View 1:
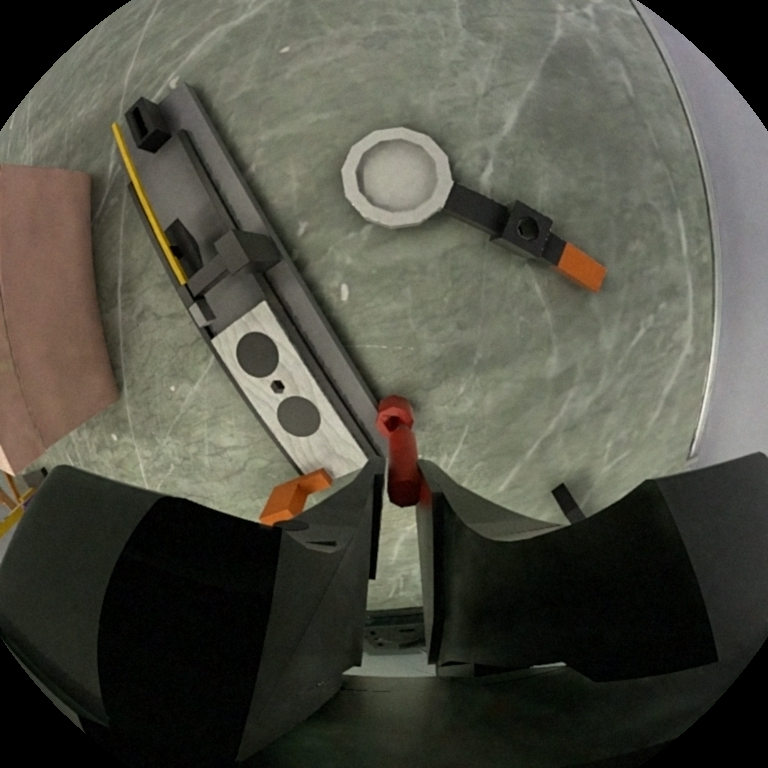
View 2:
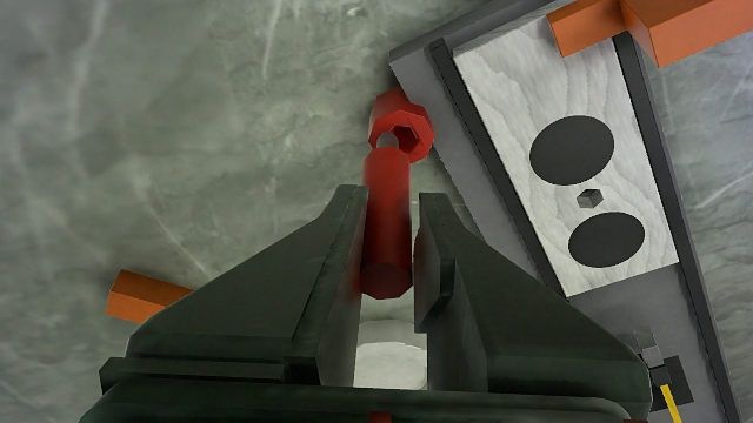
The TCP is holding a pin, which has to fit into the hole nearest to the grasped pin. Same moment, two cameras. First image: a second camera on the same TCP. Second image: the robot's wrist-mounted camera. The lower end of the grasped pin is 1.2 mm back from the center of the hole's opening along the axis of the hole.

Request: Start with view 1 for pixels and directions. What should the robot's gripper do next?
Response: Tilt the pin's back end 4 degrees away from the camera, pivoting on its leading end. Shift the pin 0.38 cm left and 0.17 cm toward the camera. Then push it straight in.

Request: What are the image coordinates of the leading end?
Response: (402, 427)

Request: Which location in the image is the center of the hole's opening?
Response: (394, 423)

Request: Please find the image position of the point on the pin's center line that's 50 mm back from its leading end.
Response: (404, 486)

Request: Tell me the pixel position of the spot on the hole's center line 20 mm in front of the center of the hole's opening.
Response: (394, 444)

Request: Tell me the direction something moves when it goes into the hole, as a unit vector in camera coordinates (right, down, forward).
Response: [0.04, -0.36, 0.93]

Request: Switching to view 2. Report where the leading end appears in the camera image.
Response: (388, 136)

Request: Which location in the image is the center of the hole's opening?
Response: (401, 139)

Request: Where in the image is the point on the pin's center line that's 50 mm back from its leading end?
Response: (384, 265)

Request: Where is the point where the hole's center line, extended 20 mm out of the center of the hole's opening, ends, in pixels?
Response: (401, 179)

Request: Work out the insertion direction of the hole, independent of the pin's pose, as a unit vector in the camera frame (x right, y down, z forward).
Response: [0.03, -0.62, 0.79]

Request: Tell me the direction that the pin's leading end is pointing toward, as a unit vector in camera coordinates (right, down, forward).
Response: [0.03, -0.67, 0.74]

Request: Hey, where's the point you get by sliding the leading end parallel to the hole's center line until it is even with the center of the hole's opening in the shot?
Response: (388, 134)

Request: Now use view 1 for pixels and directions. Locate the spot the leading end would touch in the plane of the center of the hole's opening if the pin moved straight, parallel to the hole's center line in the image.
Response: (402, 426)
